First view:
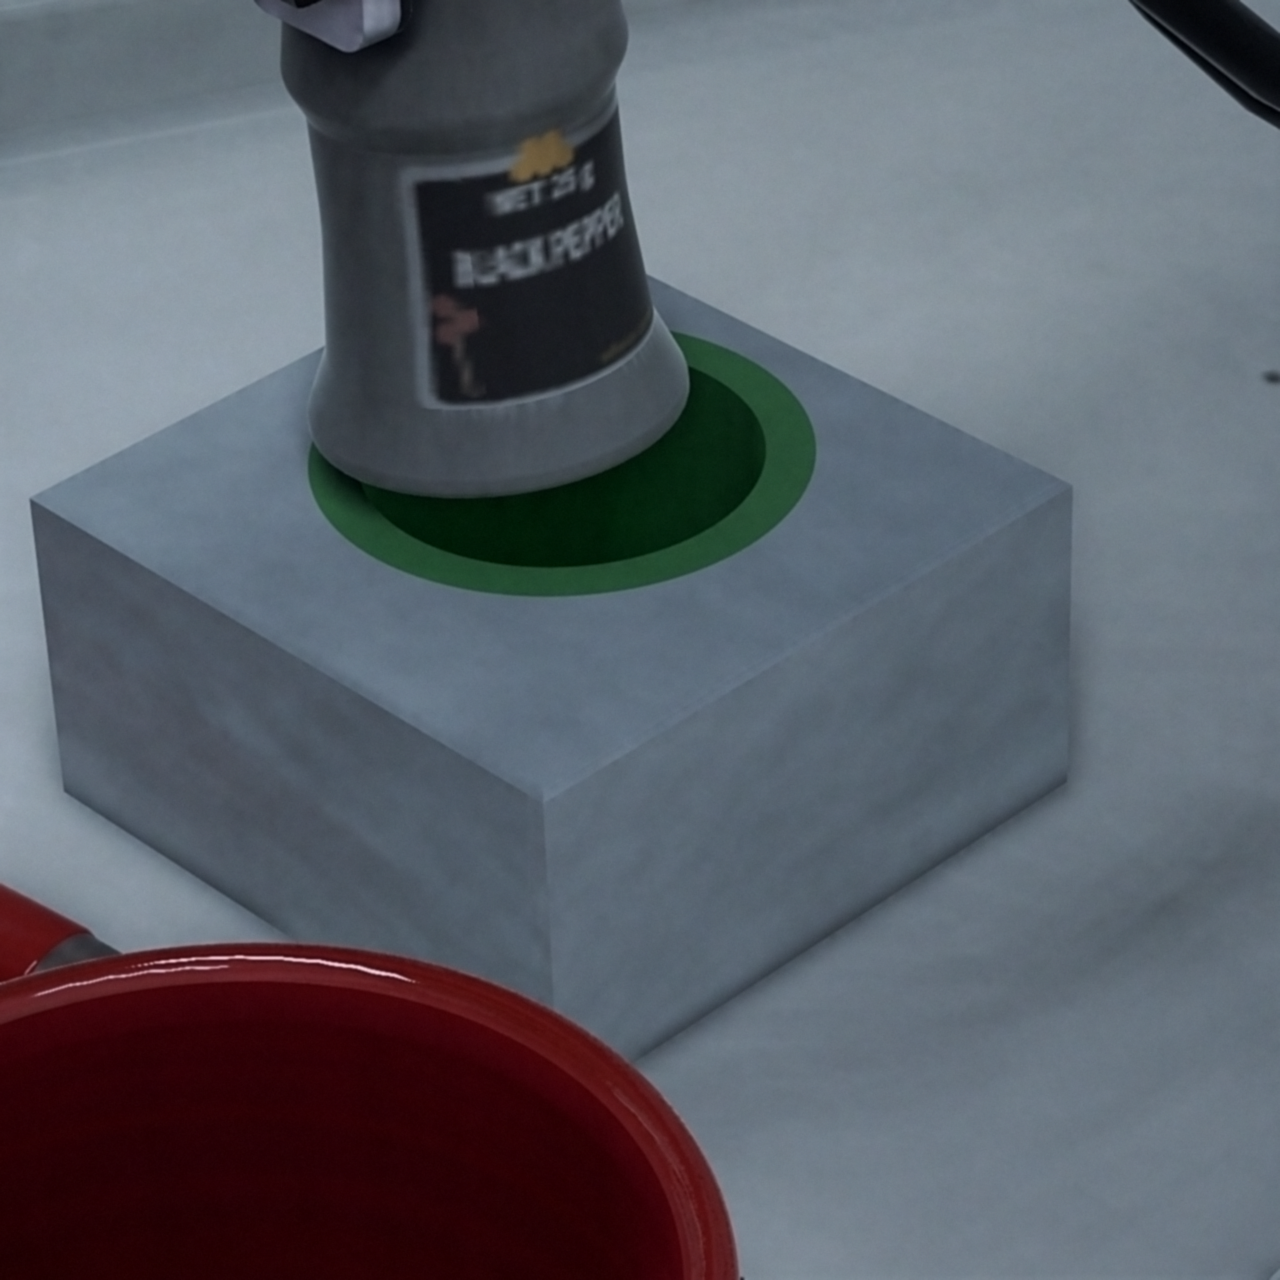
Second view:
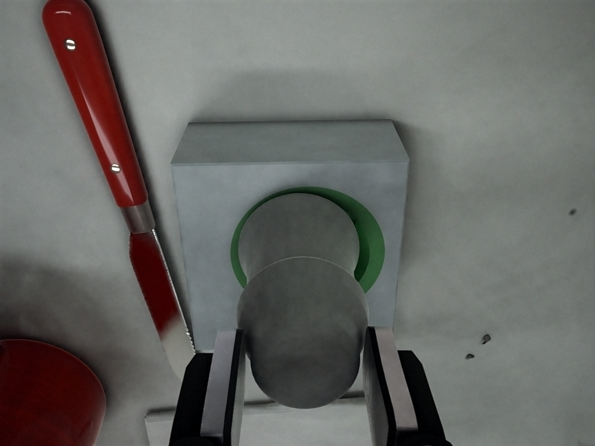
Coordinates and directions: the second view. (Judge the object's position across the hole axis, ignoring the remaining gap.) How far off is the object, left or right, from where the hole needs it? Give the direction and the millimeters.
3.2 mm left

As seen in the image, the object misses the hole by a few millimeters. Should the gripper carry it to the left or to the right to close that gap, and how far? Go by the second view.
To the right, 3.2 mm

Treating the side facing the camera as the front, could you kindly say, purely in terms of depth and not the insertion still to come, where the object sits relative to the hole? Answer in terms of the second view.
In front of it

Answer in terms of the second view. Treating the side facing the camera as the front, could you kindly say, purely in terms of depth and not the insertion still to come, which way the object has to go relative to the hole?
Toward the back

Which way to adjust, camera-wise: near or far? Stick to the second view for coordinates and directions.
Far.

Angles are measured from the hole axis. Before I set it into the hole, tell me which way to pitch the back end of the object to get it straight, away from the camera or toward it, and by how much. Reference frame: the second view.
Away from the camera by 6°

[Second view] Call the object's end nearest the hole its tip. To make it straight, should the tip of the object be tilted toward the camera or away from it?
The tip should be tilted 6° toward the camera.
